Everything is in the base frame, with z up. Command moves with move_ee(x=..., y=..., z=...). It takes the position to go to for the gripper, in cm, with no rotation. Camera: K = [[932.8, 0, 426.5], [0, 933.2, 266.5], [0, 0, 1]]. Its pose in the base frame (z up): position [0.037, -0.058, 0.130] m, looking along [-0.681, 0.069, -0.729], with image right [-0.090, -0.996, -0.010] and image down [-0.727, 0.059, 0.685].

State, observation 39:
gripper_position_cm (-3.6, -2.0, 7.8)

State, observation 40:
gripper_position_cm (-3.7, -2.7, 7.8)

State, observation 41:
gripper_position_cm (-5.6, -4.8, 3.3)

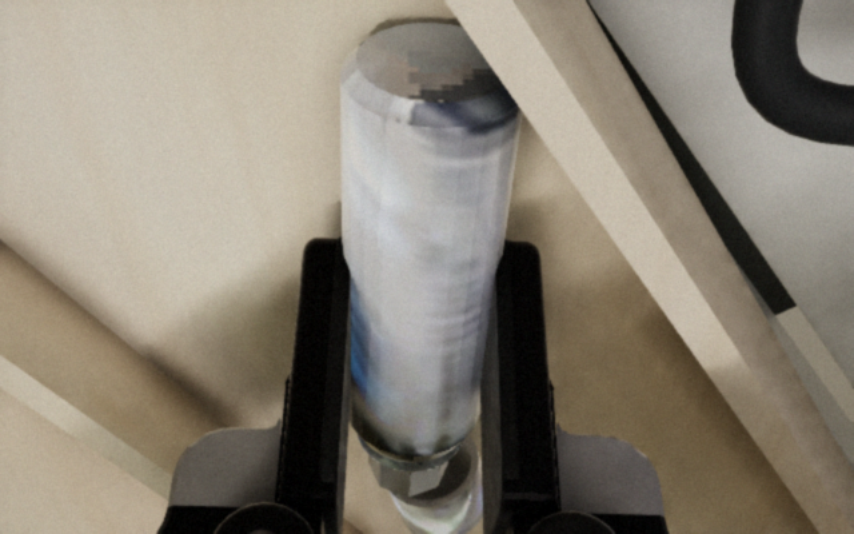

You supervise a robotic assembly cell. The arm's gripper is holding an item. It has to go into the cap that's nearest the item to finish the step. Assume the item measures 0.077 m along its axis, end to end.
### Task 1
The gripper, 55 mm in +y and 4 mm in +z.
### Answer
move_ee(x=-5.6, y=0.7, z=3.7)
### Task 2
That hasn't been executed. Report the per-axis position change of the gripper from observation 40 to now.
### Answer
(-1.9, -2.1, -4.5)
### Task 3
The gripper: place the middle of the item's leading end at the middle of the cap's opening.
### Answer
move_ee(x=-6.4, y=-5.1, z=2.8)
